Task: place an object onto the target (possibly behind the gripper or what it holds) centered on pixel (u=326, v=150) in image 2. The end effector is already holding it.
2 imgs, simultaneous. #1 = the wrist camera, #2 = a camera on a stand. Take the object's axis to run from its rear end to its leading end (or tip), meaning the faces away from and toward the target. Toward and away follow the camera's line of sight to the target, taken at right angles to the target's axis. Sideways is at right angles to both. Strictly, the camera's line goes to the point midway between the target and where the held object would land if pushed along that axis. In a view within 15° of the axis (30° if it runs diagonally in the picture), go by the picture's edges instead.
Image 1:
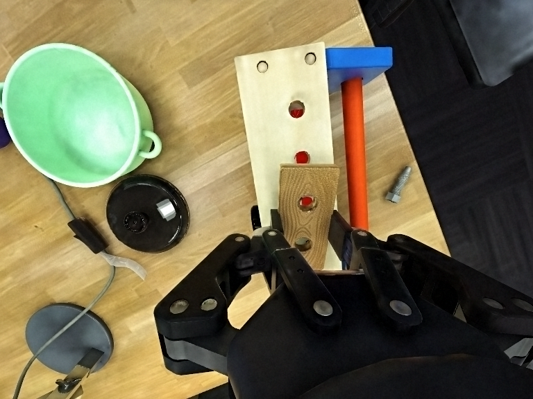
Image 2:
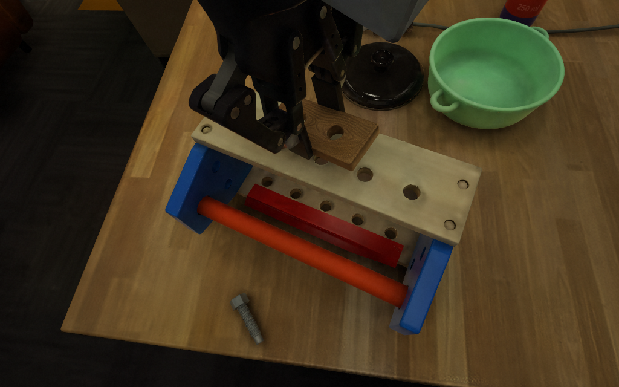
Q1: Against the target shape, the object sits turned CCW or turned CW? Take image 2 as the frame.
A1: CW
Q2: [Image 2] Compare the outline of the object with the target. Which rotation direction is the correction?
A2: Counterclockwise
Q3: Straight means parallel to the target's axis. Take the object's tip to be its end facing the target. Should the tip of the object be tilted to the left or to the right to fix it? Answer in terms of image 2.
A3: The tip should be tilted to the left.
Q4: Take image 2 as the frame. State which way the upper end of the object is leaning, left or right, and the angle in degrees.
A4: Left, 11 degrees
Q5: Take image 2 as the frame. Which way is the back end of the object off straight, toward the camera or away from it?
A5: Away from the camera, by 6°.
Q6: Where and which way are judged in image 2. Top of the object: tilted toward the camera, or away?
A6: Away
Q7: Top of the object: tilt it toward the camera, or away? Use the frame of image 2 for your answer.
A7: Toward
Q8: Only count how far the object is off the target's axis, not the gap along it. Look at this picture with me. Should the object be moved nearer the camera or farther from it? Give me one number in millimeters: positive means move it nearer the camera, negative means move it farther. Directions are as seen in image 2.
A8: +2.3 mm
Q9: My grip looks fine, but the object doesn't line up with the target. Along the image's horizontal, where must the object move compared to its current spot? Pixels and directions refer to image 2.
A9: To the right of it.
